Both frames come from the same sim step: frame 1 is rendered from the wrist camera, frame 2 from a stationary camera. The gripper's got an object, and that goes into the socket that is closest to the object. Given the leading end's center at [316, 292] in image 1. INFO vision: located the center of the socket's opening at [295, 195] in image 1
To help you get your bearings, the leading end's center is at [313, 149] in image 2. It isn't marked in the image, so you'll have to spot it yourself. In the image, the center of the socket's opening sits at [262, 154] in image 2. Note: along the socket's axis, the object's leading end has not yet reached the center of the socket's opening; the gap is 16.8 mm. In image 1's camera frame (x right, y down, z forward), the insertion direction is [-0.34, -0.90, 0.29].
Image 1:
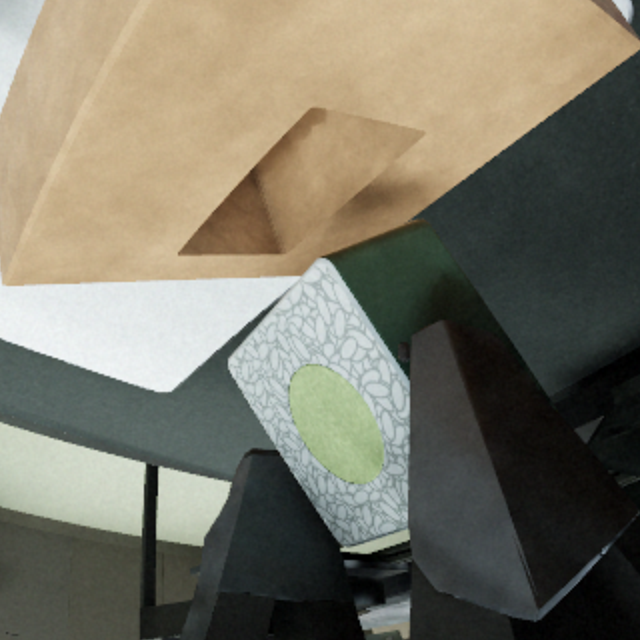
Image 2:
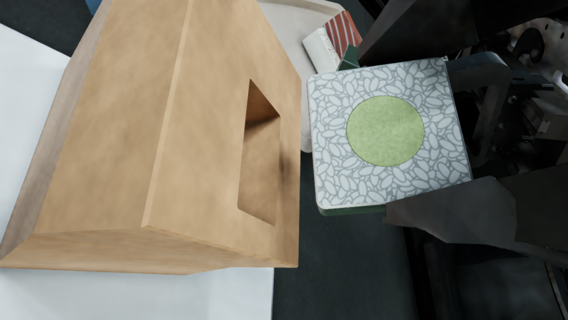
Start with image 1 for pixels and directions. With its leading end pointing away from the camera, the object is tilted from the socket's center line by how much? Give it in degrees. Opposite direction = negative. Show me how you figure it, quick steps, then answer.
If it were straight, the object would be seen about 72° from end-on
It's seen about 79° from end-on
Its tail end leans 79 - 72 = 7° away from the camera, so its leading end points toward the camera
So: -7

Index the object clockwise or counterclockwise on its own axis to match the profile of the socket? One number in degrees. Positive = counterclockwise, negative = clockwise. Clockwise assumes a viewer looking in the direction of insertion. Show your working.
Across its leading end, its midline runs from [263, 315] to [362, 272]
Matched to the socket, that would run from [268, 310] to [356, 277]
So it's rolled about 9° counterclockwise
So: -9

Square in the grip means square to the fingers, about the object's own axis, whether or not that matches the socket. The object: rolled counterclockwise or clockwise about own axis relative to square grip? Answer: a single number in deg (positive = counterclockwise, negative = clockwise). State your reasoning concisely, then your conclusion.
Across its leading end, its midline runs from [263, 315] to [362, 272]
Square in the fingers, that would run from [269, 310] to [356, 277]
So it's rolled about 10° counterclockwise
So: +10

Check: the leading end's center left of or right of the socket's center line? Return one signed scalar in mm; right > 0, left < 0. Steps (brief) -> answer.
Leading end at [316, 292], socket at [295, 195]
Gap along the axis ≈ 16.8 mm
Pushed straight in, it lands at [284, 199]
Its miss has a component of 12.2 px left
Scale that way ≈ 6.16 px/mm
Offset = 12.2 / 6.16 = 2.0 mm
So: -2.0
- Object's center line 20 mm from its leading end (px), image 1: [386, 403]
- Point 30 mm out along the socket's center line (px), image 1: [357, 368]
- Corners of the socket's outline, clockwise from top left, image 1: [310, 105], [429, 132], [286, 254], [175, 255]
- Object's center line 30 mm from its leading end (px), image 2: [421, 139]
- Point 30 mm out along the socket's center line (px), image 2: [359, 140]
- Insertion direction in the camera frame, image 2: [-0.92, 0.12, 0.37]
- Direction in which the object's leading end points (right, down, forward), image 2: [-0.99, 0.09, 0.13]
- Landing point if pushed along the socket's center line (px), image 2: [260, 156]

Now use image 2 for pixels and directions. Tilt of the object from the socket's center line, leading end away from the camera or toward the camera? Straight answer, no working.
Toward

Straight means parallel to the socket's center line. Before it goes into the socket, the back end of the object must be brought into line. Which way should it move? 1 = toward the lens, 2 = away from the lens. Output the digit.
1
